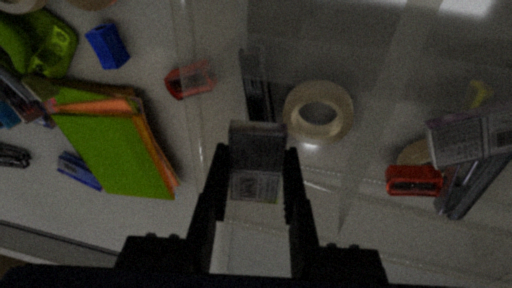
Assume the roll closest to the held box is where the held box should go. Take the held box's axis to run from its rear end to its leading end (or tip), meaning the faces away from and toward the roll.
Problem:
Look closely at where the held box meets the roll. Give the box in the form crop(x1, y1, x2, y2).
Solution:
crop(150, 0, 430, 280)
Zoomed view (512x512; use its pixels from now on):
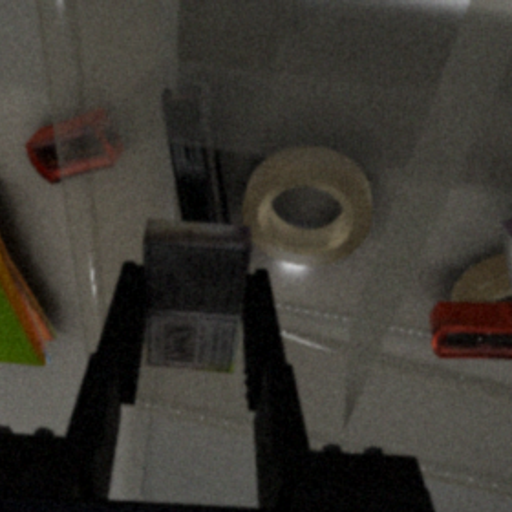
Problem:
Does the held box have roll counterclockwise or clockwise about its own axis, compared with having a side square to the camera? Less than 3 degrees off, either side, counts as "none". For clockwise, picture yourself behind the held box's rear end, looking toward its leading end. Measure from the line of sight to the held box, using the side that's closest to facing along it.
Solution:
none
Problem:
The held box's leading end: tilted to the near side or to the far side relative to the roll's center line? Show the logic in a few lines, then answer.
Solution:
Leading end at [194, 290]
10 mm back along its center line: [192, 313]
If it were straight, that would be at [187, 313]
The difference has a component of 1.6 px to the near side
At about 2.24 px/mm, that's 1.6 / 2.24 = 0.7 mm
Its rear end leans asin(0.7 / 10) = 4° that way, so its leading end points to the far side
So: far side
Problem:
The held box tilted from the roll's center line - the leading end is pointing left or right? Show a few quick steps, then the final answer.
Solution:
Leading end at [194, 290]
10 mm back along its center line: [192, 313]
If it were straight, that would be at [187, 313]
The difference has a component of 5.1 px right
At about 3.4 px/mm, that's 5.1 / 3.4 = 1.5 mm
Its rear end leans asin(1.5 / 10) = 9° that way, so its leading end points left
So: left
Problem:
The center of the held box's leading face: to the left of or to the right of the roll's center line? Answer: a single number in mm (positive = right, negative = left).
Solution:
-30.7
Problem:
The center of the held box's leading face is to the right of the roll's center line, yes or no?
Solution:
no
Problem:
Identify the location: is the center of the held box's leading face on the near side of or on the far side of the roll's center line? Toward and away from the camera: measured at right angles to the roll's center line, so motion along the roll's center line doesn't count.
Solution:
near side
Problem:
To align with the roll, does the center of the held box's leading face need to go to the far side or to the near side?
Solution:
far side
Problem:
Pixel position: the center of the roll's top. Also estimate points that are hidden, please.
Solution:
[304, 219]
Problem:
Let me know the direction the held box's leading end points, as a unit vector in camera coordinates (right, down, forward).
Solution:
[0.07, -0.64, 0.77]
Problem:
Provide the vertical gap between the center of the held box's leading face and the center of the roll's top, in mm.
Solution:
48.0 mm
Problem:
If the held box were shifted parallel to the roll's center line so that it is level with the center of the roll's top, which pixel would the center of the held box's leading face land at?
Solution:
[223, 198]
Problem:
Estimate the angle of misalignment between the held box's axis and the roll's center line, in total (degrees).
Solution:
10 degrees
